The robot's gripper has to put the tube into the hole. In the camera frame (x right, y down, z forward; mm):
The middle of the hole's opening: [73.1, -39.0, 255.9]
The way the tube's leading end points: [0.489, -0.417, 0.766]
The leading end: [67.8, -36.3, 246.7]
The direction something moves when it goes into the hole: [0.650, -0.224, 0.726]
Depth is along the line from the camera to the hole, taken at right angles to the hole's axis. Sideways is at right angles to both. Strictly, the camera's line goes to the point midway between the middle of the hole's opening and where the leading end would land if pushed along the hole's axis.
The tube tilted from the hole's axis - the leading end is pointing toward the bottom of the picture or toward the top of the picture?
Up

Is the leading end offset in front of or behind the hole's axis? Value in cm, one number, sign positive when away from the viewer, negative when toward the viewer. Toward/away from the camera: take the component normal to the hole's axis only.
-0.21

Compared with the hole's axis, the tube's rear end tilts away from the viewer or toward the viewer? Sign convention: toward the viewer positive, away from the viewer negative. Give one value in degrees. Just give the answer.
+6.9

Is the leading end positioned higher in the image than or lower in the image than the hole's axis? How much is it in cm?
0.06 cm lower
